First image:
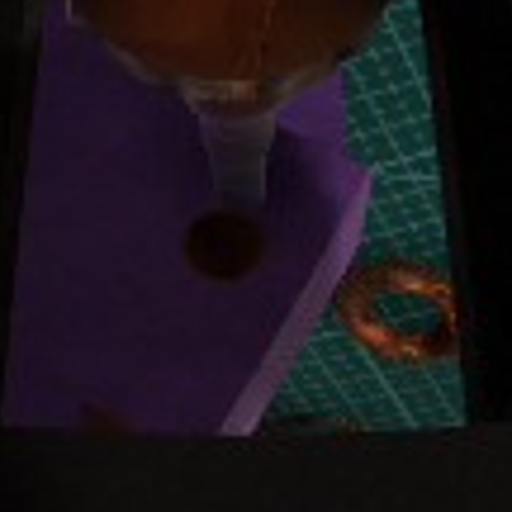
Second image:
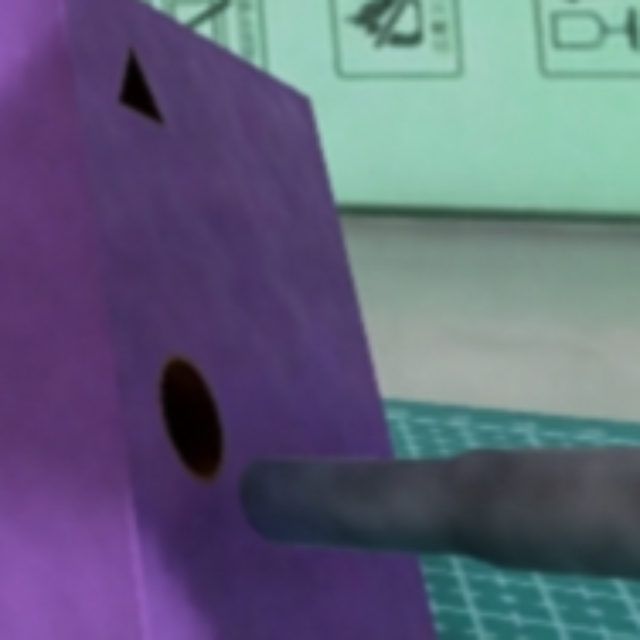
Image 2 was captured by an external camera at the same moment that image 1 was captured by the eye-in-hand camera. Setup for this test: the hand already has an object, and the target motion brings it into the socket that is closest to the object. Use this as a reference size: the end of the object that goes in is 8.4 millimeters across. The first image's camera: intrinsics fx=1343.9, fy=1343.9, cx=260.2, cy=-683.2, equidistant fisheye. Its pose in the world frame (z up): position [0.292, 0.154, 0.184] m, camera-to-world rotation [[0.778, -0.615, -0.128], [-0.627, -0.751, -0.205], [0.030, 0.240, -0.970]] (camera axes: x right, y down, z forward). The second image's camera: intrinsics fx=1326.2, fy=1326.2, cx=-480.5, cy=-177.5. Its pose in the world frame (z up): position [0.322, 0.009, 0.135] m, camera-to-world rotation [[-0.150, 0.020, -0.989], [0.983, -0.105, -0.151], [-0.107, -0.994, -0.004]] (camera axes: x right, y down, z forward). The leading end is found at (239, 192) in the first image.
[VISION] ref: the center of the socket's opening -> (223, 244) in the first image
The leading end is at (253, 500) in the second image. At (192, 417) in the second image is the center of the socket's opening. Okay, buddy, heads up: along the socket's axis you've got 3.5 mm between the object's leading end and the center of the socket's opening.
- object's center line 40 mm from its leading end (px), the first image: (234, 39)
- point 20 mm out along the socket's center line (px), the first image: (219, 190)
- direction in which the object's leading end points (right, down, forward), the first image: [0.00, 0.88, 0.48]
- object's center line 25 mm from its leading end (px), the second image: (622, 513)
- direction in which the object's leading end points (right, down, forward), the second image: [-0.63, 0.32, 0.71]
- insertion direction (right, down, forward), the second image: [-0.62, 0.37, 0.70]
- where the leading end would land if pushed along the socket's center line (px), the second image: (212, 500)
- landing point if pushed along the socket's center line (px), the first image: (240, 201)
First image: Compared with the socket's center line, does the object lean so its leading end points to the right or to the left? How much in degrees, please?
0°
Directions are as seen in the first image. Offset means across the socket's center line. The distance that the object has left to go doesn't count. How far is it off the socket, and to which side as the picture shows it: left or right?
2 mm to the right
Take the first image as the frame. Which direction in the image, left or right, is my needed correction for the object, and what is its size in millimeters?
Left, 2 mm
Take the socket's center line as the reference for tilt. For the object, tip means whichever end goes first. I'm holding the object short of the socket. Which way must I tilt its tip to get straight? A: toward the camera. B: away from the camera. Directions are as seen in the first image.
B
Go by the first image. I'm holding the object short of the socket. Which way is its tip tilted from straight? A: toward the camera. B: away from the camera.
A
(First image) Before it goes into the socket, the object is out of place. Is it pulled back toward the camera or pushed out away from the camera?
Pushed out
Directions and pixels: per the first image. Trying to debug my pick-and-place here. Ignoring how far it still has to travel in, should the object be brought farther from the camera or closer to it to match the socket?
Closer
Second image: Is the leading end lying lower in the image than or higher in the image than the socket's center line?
lower
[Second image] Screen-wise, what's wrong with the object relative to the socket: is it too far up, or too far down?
It's too far down on the screen.
